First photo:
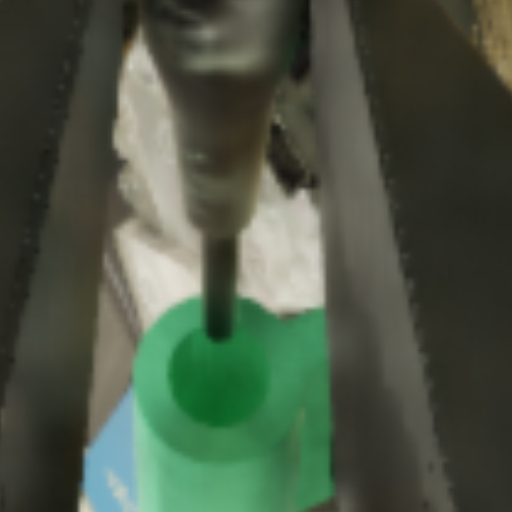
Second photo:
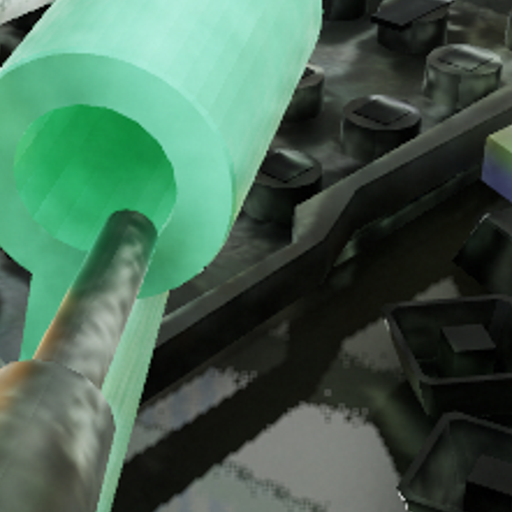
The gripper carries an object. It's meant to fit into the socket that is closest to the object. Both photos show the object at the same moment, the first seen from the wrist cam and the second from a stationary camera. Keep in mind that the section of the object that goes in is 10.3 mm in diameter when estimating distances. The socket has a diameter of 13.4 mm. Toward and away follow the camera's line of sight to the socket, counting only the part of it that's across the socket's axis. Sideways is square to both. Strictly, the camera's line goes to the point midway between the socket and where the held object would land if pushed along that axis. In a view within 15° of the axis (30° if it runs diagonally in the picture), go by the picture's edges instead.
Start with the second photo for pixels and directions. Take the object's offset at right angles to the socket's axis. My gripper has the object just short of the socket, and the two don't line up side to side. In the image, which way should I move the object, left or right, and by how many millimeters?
Left, 4.5 mm
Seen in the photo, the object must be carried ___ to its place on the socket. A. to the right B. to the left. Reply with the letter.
B
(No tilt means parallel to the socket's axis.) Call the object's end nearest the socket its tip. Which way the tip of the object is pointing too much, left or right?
It points too much to the left.
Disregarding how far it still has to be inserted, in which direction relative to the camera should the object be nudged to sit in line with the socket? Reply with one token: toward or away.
toward
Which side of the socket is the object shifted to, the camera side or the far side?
The far side, 0.6 mm.
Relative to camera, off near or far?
Far
